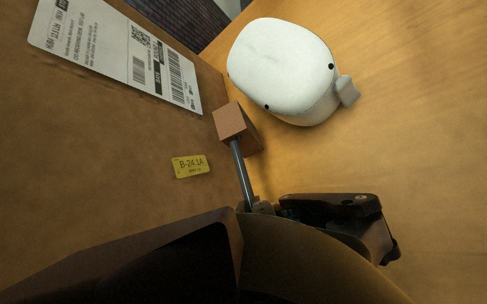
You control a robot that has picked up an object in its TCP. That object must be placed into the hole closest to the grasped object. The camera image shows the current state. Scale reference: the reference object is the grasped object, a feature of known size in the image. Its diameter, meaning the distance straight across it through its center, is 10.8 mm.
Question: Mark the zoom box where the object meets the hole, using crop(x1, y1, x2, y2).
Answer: crop(200, 90, 300, 190)
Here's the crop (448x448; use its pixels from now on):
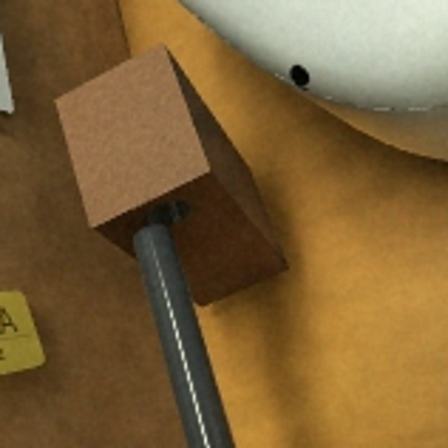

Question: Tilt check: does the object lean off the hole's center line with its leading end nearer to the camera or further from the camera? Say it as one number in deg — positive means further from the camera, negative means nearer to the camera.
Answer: 4.1
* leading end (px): (151, 233)
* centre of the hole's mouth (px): (169, 214)
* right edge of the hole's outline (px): (191, 207)
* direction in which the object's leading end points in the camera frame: [-0.26, -0.85, 0.46]
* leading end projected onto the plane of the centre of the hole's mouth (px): (148, 224)
